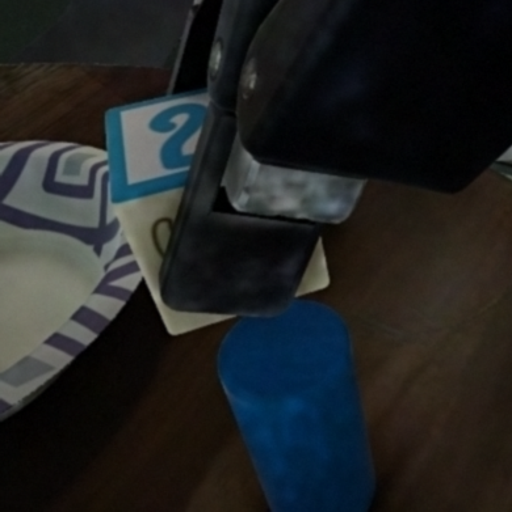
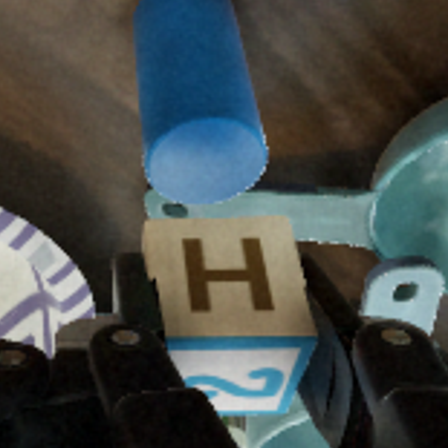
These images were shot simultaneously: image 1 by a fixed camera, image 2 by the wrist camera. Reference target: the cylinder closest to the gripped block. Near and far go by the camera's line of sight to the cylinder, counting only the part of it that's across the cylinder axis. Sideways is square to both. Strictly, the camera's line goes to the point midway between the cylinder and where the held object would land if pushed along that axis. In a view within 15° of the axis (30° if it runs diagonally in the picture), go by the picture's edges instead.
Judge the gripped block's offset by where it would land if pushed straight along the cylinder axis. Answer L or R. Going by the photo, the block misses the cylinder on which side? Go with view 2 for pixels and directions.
L
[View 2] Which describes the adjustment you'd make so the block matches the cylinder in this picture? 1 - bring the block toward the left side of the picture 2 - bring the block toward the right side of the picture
2
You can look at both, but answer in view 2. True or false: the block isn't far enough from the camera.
False
